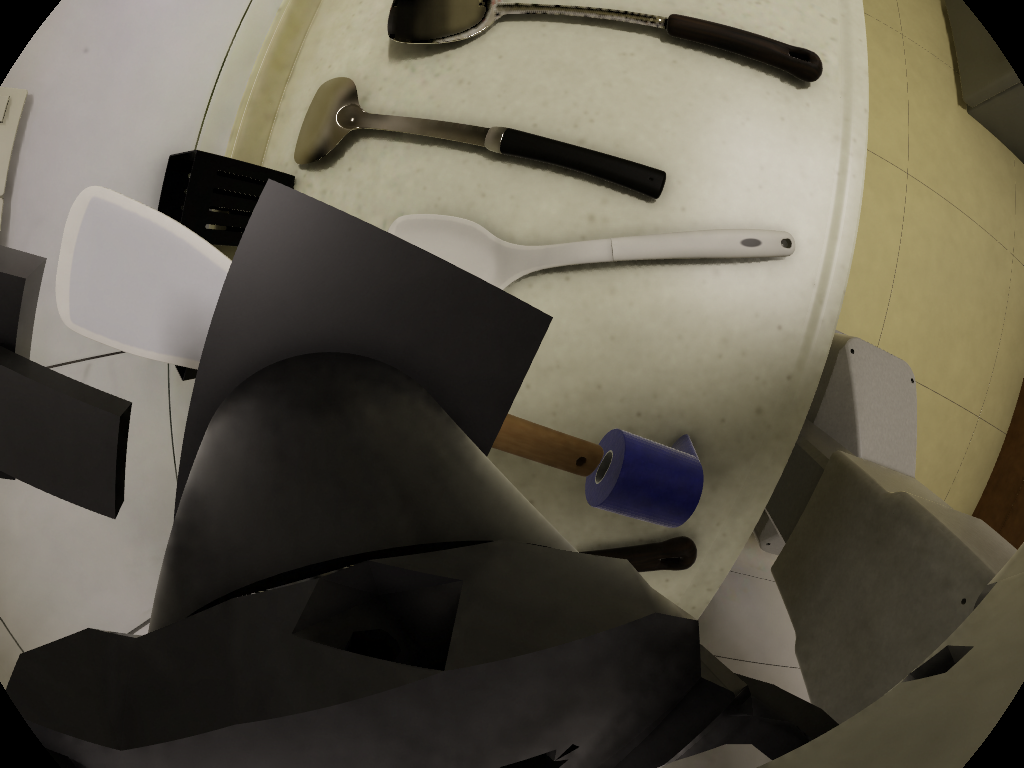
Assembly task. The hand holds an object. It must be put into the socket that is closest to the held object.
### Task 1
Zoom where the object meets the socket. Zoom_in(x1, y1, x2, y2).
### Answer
zoom_in(450, 320, 670, 540)
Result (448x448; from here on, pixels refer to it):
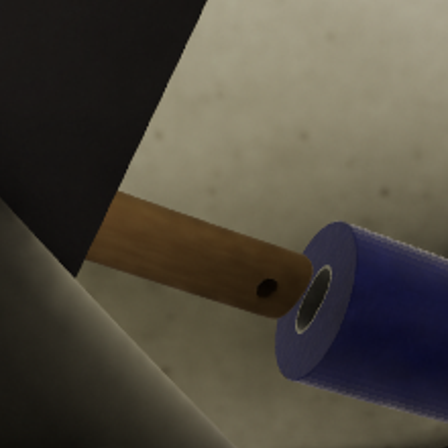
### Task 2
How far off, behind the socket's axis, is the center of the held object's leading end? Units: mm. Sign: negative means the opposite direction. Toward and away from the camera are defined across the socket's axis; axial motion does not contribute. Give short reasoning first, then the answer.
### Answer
Leading end at (298, 290), socket at (313, 299)
Gap along the axis ≈ 13.2 mm
Pushed straight in, it lands at (338, 303)
Its miss has a component of 24.8 px toward the viewer
Scale that way ≈ 1.34 px/mm
Offset = 24.8 / 1.34 = 18.5 mm
Answer: -18.5
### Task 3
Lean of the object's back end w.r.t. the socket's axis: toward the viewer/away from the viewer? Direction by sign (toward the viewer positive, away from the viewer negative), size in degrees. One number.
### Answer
19
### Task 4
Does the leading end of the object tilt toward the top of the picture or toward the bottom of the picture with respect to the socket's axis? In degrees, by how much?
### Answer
up, 1°
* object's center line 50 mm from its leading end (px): (154, 243)
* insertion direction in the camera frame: [0.93, 0.34, 0.12]
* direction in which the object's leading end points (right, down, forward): [0.83, 0.34, 0.44]
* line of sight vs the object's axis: 49°
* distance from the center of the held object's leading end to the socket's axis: 18.6 mm
